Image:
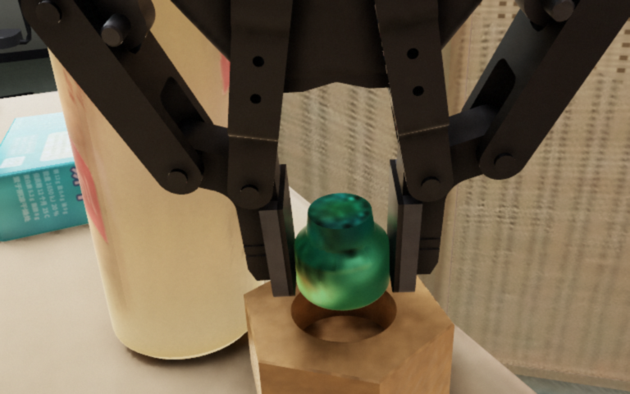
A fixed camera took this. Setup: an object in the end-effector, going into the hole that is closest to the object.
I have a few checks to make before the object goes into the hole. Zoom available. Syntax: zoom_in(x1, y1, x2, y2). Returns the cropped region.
zoom_in(230, 180, 440, 390)
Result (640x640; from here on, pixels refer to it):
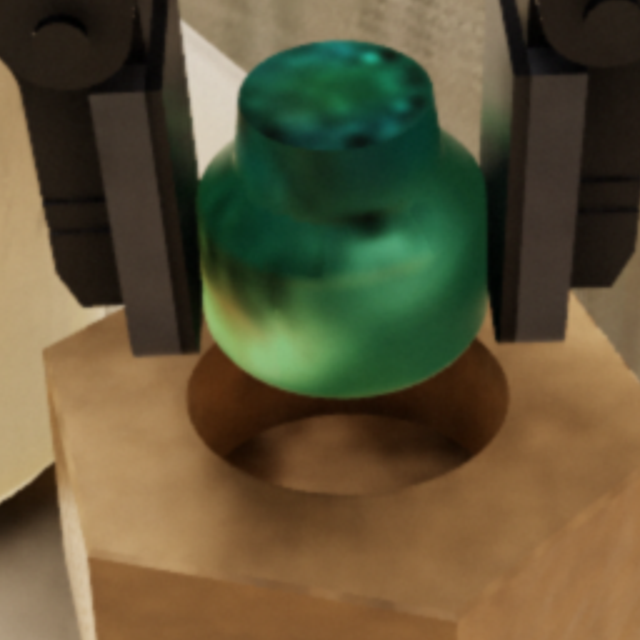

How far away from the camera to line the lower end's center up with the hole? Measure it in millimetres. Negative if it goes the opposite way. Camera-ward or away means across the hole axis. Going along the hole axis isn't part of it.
-1.9

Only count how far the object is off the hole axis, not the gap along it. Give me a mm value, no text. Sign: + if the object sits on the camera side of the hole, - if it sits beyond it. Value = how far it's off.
-1.9

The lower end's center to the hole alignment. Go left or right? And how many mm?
0.1 mm left

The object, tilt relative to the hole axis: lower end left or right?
Right

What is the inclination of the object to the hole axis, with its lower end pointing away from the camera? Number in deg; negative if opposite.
8
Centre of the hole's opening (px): (346, 389)
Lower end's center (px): (345, 301)
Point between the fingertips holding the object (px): (342, 245)
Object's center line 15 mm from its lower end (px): (339, 194)
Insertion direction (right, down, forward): [0.04, 0.91, 0.42]
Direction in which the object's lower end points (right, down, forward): [0.07, 0.84, 0.54]
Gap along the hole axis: 10.4 mm
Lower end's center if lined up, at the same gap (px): (345, 311)
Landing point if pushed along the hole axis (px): (347, 379)
